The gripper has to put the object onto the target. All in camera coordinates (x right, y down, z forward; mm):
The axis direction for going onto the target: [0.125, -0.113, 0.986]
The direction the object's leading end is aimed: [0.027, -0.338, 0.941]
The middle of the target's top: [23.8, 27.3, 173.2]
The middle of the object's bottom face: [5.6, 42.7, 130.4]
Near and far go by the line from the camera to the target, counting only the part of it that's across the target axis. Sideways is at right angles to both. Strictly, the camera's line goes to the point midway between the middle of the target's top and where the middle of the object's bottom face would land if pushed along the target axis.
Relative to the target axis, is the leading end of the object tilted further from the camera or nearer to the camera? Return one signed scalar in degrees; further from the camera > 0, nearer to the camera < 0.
-12.8

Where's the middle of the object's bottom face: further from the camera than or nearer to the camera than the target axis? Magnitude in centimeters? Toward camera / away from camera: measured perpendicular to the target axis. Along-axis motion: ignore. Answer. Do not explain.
Further, 1.1 cm

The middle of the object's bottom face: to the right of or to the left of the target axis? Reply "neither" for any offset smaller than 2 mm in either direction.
Left

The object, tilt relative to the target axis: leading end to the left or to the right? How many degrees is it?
Left, 6.4°
